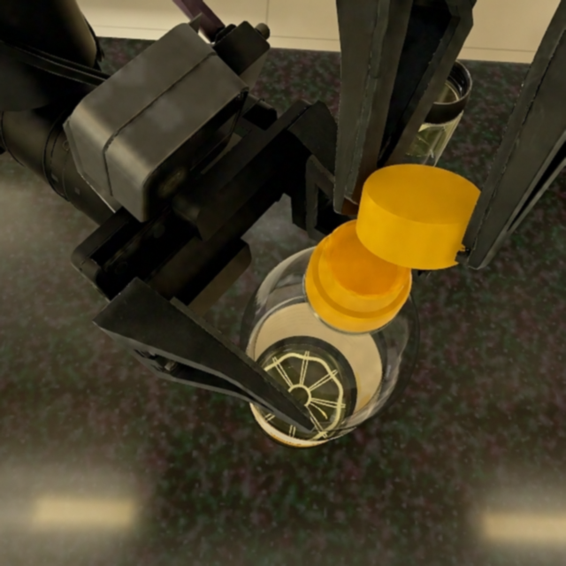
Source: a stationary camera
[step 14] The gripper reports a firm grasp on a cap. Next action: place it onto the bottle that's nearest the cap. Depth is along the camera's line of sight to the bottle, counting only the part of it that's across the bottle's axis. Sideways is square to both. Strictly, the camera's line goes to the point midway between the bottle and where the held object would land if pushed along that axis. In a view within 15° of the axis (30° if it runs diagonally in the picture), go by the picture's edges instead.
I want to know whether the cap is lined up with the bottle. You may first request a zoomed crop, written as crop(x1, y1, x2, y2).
crop(260, 100, 520, 360)
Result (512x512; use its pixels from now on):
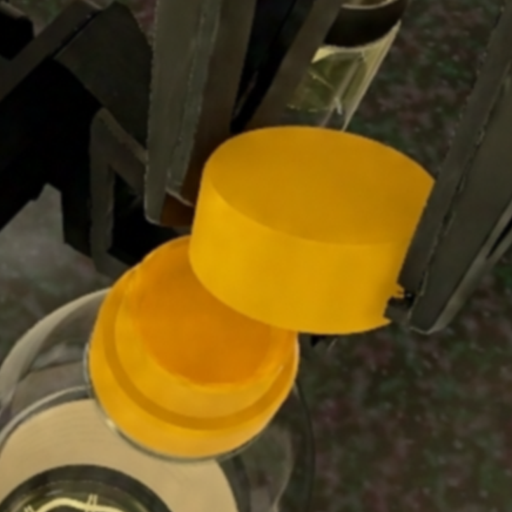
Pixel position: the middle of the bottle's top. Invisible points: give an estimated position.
(212, 309)
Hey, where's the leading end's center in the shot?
(300, 264)
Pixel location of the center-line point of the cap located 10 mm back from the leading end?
(318, 197)
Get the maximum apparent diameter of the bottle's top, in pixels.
179
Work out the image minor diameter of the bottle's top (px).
157
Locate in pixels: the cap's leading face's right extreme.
(415, 297)
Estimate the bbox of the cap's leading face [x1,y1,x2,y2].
[188, 204, 416, 335]
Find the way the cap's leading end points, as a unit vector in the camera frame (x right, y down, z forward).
[-0.03, 0.75, 0.66]
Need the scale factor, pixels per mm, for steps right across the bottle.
7.1
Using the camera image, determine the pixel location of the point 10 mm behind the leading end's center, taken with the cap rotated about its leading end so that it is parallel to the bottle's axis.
(325, 225)
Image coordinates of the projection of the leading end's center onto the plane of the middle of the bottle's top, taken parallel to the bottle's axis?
(275, 304)
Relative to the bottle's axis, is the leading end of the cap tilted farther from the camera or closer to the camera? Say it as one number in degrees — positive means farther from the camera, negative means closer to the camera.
-24
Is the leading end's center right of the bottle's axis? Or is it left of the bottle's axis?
Right
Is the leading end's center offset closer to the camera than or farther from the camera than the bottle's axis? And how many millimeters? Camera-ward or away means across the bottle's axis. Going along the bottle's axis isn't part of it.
5 mm farther
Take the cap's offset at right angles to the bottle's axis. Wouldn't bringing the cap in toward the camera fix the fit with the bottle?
Yes
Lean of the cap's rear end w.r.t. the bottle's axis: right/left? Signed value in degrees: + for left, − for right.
13
